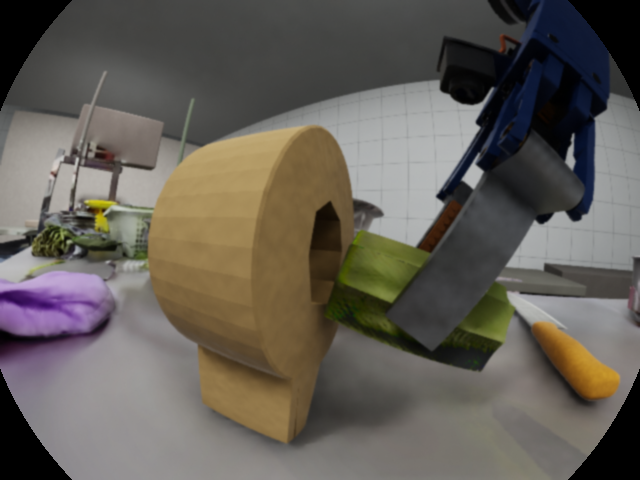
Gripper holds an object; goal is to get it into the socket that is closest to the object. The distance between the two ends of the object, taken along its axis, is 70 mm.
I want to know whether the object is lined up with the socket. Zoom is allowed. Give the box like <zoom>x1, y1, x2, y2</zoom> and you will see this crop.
<zoom>270, 140, 570, 440</zoom>
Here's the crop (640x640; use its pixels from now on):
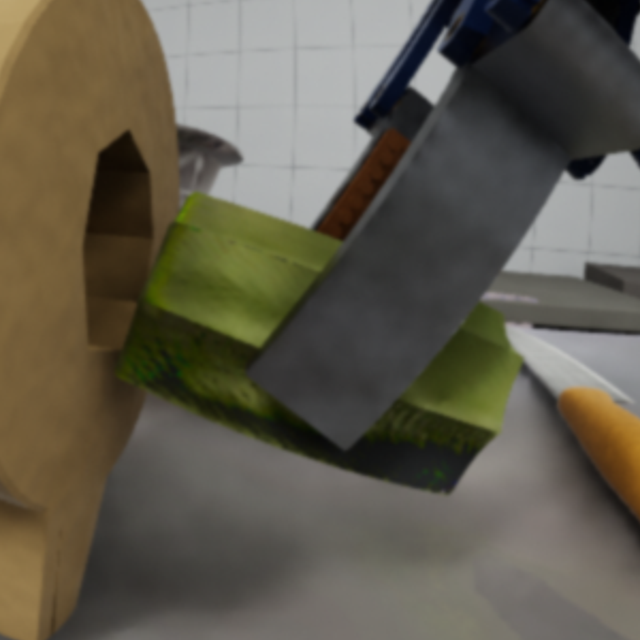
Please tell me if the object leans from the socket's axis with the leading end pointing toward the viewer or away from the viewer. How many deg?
7° toward
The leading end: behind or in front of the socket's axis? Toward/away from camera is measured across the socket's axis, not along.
Behind
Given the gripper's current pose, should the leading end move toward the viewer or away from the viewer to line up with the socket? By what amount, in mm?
5 mm toward
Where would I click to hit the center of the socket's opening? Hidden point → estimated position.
(123, 245)
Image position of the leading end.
(155, 285)
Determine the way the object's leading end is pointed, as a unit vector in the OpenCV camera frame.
[-0.90, -0.35, 0.25]
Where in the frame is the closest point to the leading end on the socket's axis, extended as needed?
(152, 248)
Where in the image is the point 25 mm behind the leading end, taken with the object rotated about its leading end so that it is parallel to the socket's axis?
(285, 298)
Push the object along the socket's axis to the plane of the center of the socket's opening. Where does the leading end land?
(127, 282)
